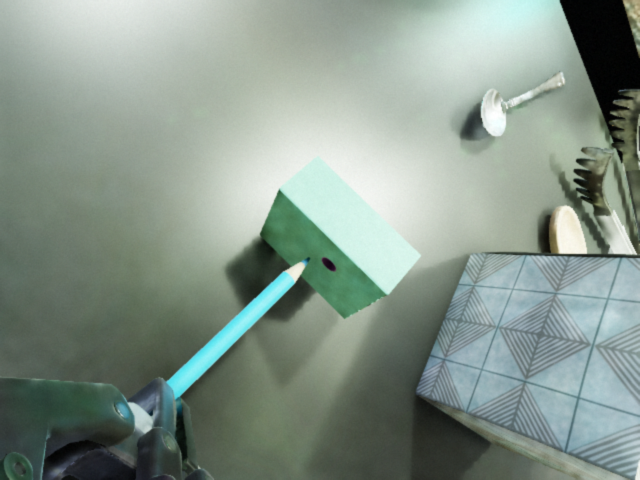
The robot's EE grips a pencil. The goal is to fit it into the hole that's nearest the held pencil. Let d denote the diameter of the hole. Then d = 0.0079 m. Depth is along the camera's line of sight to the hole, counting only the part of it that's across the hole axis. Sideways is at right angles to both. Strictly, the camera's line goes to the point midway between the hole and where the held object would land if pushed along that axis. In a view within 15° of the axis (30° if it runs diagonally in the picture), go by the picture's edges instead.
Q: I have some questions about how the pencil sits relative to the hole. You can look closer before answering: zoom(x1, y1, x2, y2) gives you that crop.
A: zoom(260, 210, 360, 310)
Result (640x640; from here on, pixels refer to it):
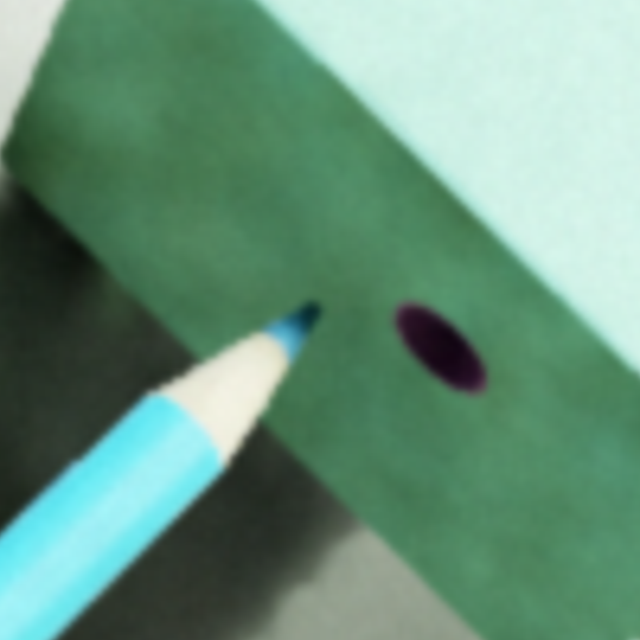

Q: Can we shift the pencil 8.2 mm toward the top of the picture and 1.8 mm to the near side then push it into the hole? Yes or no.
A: No. That move goes the wrong way. Swing the pencil's tail end 3° to the far side, pivoting on its leading end. Move the pencil 8.2 mm toward the bottom of the picture and 1.8 mm to the near side. Then guide it straight in.
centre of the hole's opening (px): [440, 348]
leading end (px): [319, 305]
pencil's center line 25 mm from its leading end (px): [77, 537]
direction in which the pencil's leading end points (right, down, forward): [0.63, -0.60, 0.49]
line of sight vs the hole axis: 65°

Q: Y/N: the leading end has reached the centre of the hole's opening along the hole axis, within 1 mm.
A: no
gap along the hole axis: 3.5 mm
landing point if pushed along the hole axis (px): [350, 274]
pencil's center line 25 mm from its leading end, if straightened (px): [75, 544]
